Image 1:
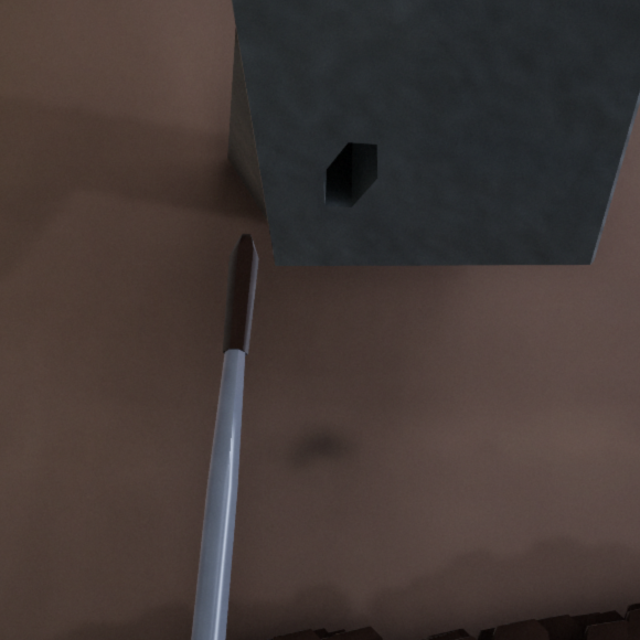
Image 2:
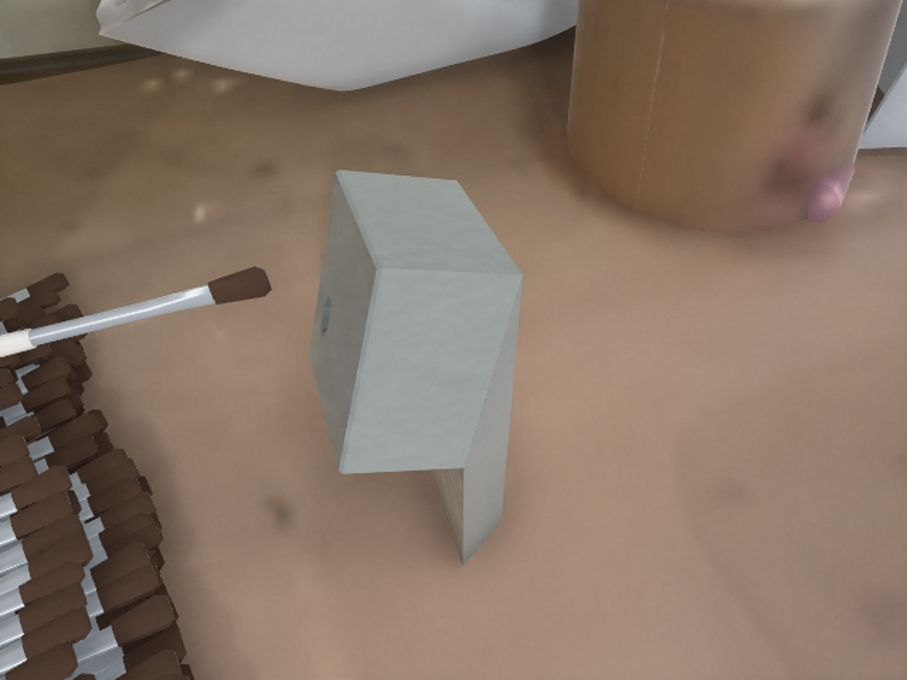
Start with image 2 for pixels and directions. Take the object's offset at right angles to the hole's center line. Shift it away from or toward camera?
Toward

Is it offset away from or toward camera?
Away

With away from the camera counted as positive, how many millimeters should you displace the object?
-6.6 mm

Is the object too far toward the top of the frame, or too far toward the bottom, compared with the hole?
Too far toward the top

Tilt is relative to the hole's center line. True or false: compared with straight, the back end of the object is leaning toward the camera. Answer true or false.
false

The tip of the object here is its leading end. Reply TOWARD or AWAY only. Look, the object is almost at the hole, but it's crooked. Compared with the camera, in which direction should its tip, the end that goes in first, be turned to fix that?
AWAY

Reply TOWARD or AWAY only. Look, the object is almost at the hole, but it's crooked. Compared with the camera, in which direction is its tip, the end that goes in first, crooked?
TOWARD

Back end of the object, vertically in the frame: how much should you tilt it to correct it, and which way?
16°, up

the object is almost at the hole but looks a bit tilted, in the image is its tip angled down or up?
its tip is angled up.
